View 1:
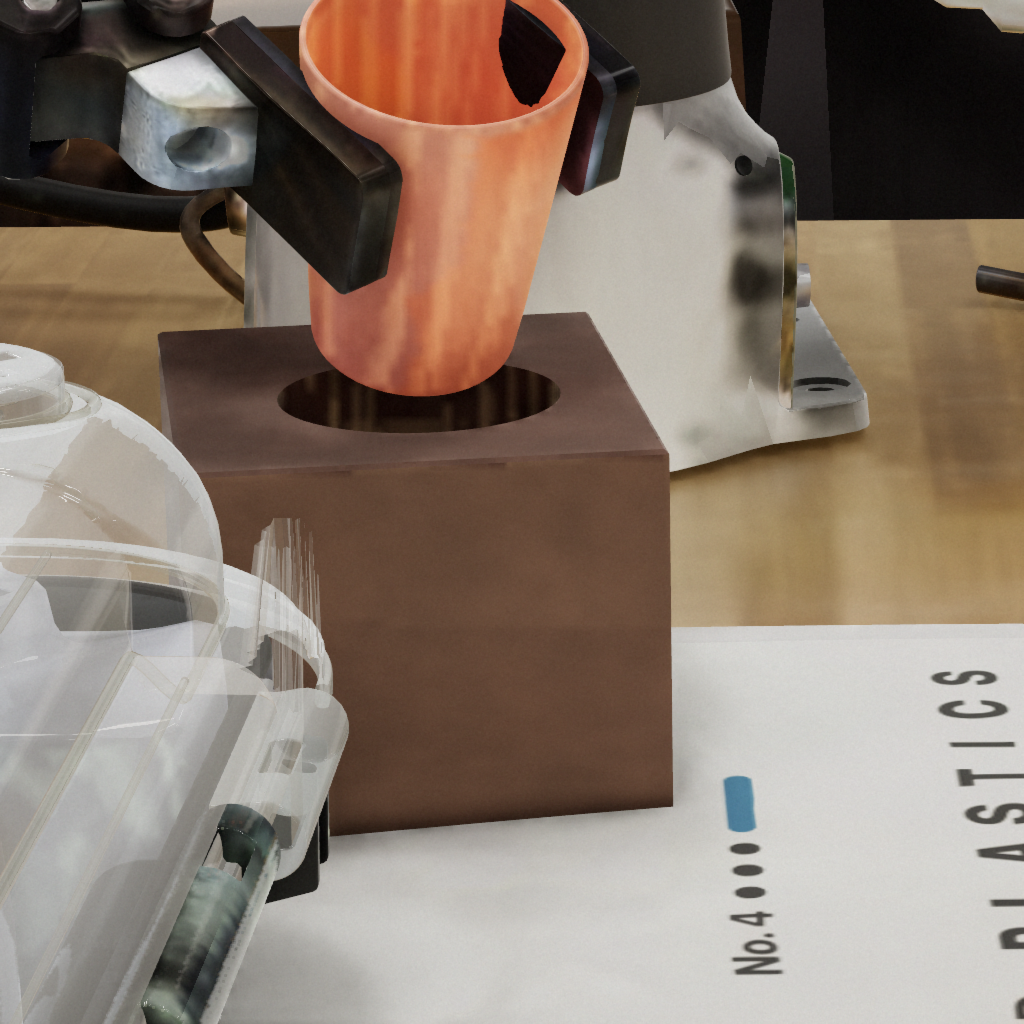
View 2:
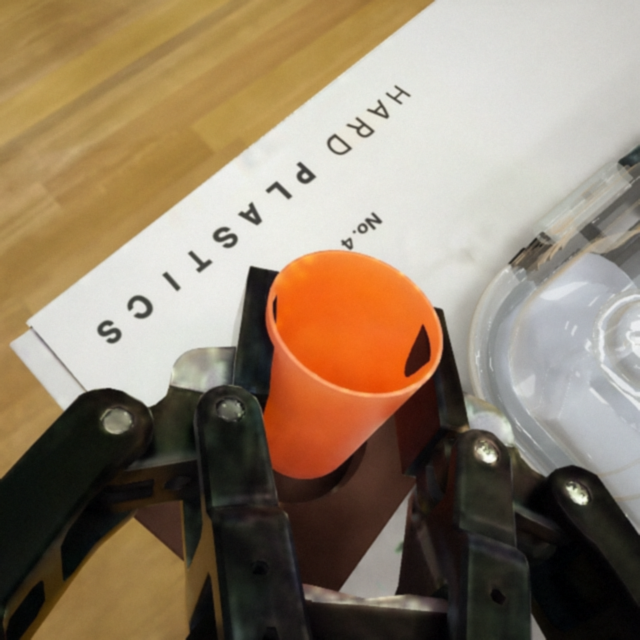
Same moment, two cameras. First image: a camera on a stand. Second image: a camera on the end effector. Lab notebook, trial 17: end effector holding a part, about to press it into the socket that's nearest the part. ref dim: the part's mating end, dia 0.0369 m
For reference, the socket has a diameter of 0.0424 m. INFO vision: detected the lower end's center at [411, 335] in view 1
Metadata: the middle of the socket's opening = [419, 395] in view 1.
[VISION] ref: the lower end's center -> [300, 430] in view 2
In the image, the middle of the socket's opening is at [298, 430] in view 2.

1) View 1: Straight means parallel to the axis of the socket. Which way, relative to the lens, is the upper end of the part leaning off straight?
Toward the lens

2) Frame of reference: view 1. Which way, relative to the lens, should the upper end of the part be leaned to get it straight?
Away from the lens

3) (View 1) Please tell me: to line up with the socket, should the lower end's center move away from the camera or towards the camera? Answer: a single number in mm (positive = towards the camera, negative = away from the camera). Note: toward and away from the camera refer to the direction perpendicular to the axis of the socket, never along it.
0.5

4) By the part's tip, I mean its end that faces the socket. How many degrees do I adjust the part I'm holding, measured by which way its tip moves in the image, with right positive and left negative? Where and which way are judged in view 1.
6.2°
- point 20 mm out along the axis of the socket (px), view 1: [415, 262]
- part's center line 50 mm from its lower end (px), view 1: [442, 53]
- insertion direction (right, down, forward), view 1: [0.02, 0.96, 0.28]
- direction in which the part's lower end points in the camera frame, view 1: [-0.10, 0.75, 0.65]
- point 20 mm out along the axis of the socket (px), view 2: [300, 422]
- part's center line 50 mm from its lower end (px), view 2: [355, 322]
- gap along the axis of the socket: 8.9 mm
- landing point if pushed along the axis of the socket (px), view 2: [299, 433]
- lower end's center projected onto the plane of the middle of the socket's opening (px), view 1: [413, 394]
